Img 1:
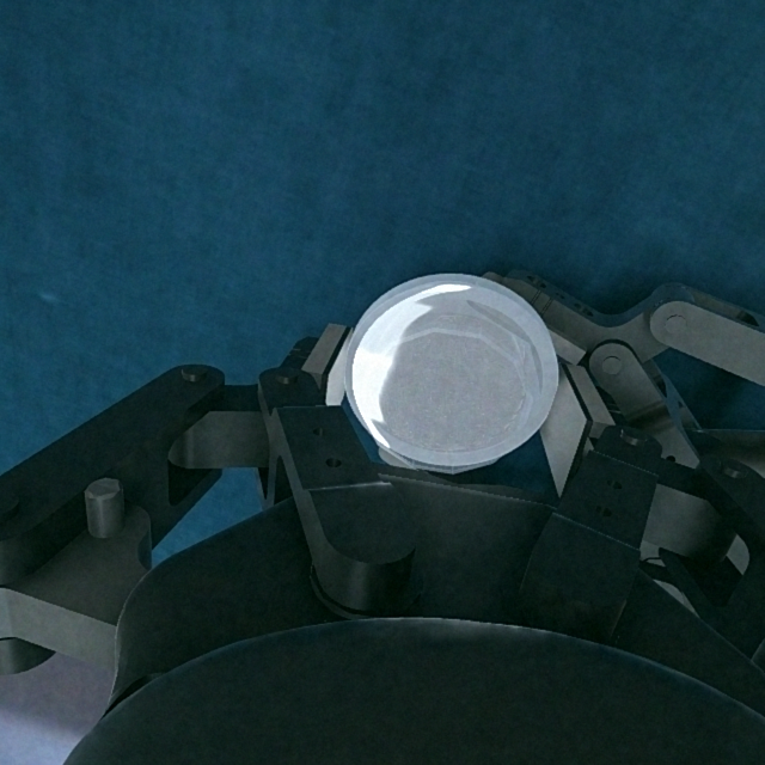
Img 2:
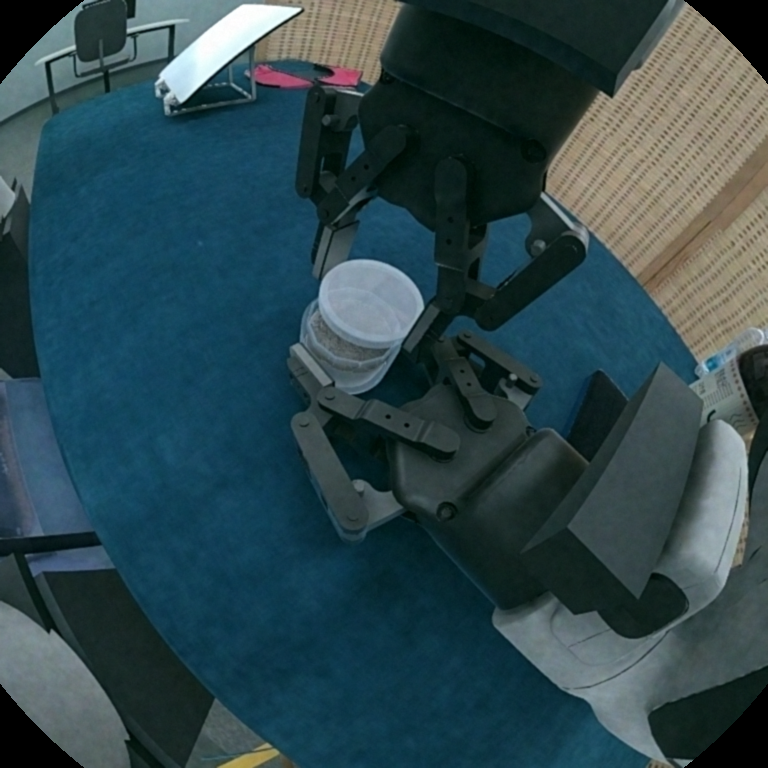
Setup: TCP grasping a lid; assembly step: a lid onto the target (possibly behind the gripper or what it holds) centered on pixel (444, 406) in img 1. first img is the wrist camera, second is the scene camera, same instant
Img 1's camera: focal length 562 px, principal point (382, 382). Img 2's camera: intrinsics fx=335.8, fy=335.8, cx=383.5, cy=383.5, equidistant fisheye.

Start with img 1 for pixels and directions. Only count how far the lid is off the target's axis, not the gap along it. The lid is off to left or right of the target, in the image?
Right
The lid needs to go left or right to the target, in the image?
Left
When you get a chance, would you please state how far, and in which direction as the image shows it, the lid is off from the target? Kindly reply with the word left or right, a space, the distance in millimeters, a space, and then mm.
right 1 mm
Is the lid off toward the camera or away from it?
toward
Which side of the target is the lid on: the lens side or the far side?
the lens side
